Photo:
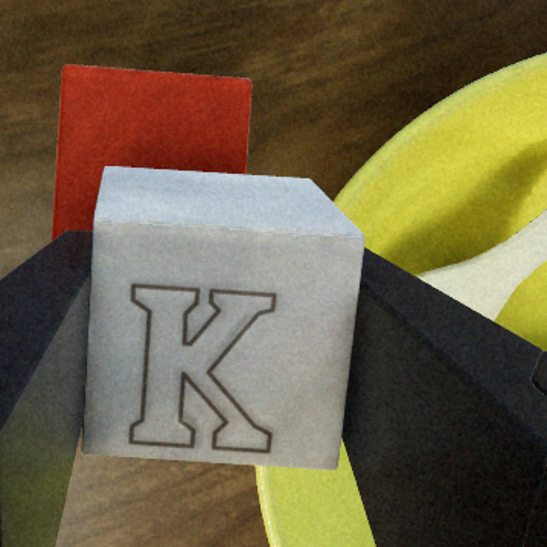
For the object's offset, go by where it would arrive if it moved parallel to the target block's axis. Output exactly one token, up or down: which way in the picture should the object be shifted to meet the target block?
up

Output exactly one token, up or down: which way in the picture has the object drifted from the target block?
down

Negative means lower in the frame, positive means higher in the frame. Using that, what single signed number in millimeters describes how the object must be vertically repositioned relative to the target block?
+14.2 mm

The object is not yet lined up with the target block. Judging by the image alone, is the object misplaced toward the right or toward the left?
Toward the right

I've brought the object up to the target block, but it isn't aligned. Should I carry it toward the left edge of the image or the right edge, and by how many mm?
The left edge, 7.3 mm

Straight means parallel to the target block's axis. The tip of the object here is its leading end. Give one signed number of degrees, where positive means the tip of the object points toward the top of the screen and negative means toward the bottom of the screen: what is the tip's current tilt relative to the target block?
8

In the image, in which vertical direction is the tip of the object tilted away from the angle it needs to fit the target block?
Up
